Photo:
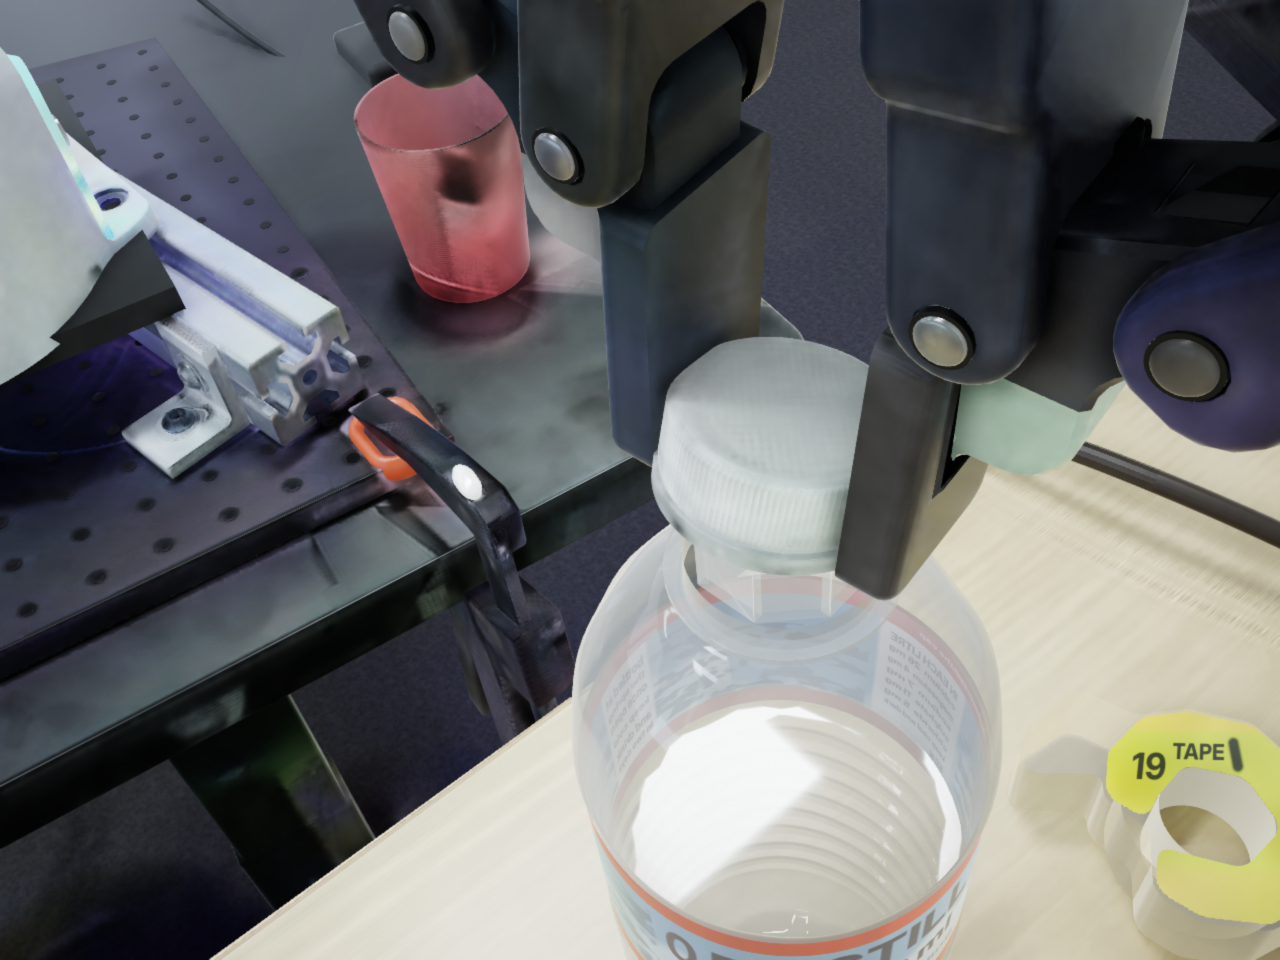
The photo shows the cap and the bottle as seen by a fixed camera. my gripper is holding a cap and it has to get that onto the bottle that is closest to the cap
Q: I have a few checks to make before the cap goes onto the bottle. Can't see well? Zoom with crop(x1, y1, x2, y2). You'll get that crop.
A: crop(530, 340, 930, 740)
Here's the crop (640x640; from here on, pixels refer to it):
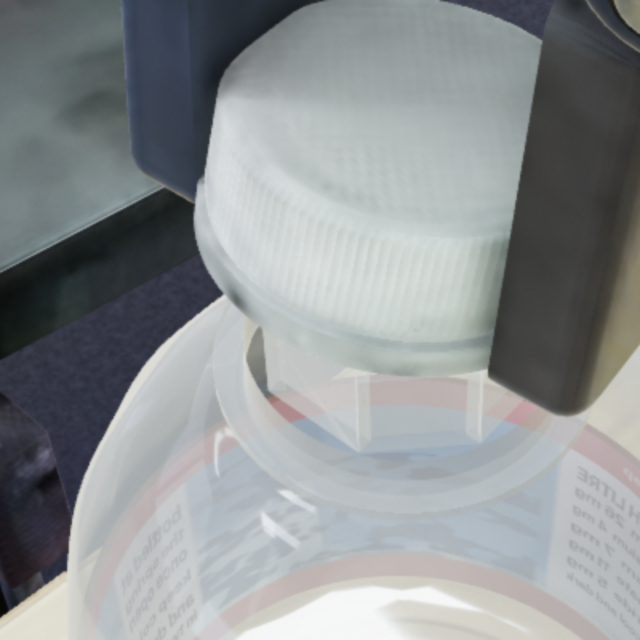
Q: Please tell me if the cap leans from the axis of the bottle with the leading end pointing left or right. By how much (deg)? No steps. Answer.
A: Left, 9.0 degrees
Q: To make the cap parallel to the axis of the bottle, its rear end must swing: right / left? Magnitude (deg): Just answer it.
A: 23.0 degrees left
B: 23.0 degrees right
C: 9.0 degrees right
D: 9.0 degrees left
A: D
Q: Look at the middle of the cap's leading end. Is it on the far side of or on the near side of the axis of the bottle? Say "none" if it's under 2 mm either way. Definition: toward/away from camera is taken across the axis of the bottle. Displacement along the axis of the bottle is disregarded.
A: none
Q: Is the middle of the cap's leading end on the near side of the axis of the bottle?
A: Yes
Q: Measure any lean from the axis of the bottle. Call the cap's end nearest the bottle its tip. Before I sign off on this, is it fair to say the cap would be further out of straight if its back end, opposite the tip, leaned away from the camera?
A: Yes
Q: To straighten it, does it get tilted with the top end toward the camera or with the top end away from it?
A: Top toward
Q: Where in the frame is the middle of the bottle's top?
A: x=403, y=263
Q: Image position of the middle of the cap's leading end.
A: x=390, y=235
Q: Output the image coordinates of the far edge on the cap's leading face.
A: x=386, y=112
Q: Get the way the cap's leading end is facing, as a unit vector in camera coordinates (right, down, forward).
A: [-0.08, 0.74, 0.67]
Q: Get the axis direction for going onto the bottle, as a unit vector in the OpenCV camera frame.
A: [0.09, 0.67, 0.74]
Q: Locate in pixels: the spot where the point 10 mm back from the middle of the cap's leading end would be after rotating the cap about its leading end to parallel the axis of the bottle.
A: x=389, y=140
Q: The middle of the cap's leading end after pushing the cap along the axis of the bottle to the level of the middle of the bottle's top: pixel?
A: x=390, y=276
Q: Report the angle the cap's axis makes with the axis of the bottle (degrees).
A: 11.1 degrees
